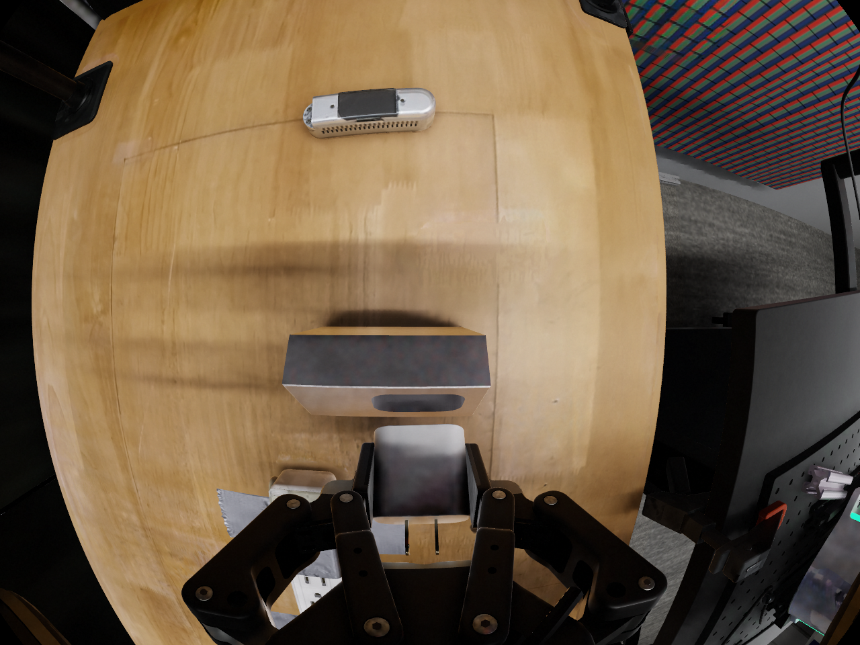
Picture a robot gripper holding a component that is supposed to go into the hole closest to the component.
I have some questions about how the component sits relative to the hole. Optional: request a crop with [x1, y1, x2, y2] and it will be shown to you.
[310, 350, 560, 600]
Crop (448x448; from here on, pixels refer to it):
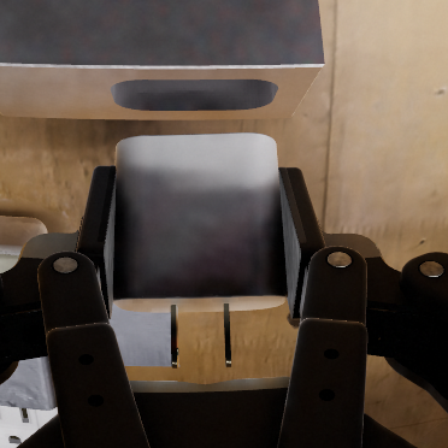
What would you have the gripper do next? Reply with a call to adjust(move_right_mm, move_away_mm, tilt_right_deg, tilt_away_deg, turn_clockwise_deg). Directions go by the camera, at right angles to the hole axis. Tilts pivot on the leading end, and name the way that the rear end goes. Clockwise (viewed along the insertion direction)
adjust(-0.4, -6.5, 0, 10, 3)
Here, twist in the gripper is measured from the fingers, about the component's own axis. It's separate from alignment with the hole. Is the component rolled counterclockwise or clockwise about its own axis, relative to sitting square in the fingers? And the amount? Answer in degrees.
4° counterclockwise
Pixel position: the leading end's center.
(196, 152)
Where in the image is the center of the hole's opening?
(194, 96)
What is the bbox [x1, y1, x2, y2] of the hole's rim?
[111, 79, 278, 110]
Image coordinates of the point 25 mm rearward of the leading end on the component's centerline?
(198, 242)
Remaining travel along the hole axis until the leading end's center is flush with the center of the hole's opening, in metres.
0.014 m
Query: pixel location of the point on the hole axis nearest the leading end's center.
(194, 148)
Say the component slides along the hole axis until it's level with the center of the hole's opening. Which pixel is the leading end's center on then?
(195, 102)
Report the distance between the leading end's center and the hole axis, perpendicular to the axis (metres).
0.006
